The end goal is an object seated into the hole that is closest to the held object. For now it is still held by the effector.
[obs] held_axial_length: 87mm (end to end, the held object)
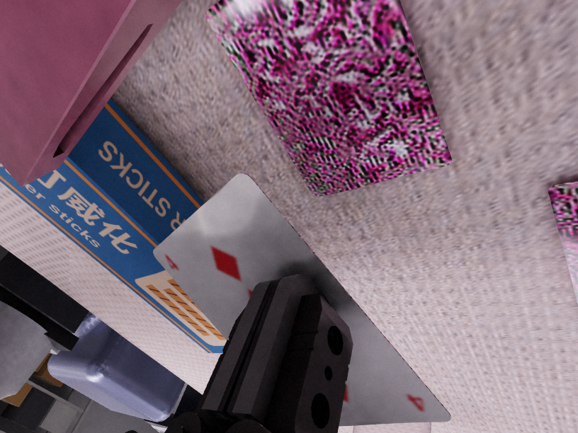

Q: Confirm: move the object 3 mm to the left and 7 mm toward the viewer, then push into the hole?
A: No. Swing the object's tail end 5° to the left and 7° away from the viewer, pivoting on its leading end. Then make that move, and guide it straight in.

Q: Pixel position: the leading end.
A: (187, 218)

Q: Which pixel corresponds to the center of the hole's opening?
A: (90, 106)

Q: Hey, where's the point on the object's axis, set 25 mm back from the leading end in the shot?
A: (242, 281)

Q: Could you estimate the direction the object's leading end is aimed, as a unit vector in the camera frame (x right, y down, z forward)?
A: [-0.65, -0.75, -0.11]

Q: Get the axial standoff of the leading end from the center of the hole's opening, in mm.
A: 38

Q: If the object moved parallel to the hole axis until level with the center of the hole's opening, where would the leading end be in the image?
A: (104, 105)

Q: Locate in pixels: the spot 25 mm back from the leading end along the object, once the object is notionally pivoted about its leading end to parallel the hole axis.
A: (235, 283)
